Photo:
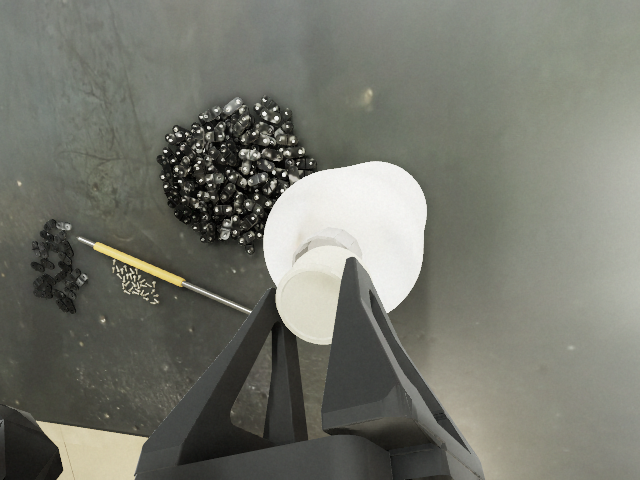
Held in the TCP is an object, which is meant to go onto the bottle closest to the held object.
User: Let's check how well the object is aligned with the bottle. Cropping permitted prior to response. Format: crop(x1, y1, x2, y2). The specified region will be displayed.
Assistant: crop(260, 200, 420, 360)
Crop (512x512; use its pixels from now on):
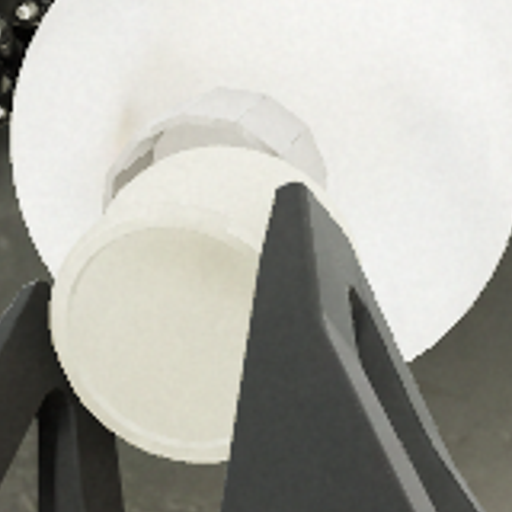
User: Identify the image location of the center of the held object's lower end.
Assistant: (230, 272)
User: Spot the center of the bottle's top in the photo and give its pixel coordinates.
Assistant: (200, 216)
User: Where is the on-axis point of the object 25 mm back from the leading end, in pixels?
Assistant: (178, 339)
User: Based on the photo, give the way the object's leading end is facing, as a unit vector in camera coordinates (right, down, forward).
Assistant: [0.30, -0.23, 0.93]
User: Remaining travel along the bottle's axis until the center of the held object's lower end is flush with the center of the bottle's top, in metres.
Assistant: 0.0039 m
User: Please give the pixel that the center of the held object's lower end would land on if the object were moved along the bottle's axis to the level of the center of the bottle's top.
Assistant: (236, 263)
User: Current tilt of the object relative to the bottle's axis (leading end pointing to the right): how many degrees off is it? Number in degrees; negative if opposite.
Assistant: 1
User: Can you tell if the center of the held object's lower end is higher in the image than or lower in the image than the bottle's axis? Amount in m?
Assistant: Lower, 0.0071 m
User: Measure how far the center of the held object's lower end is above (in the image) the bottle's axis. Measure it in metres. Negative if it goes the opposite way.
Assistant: -0.0071
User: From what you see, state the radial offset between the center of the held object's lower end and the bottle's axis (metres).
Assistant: 0.0091 m
